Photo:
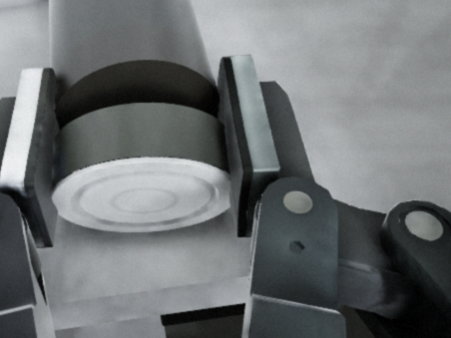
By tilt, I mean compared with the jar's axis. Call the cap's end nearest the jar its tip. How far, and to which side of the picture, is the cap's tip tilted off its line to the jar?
5° to the right
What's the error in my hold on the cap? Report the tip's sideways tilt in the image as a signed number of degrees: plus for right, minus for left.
5°
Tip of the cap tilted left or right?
Right
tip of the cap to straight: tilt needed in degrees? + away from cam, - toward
+11°
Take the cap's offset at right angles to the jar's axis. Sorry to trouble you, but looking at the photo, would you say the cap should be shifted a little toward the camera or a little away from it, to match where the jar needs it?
toward
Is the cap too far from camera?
Yes
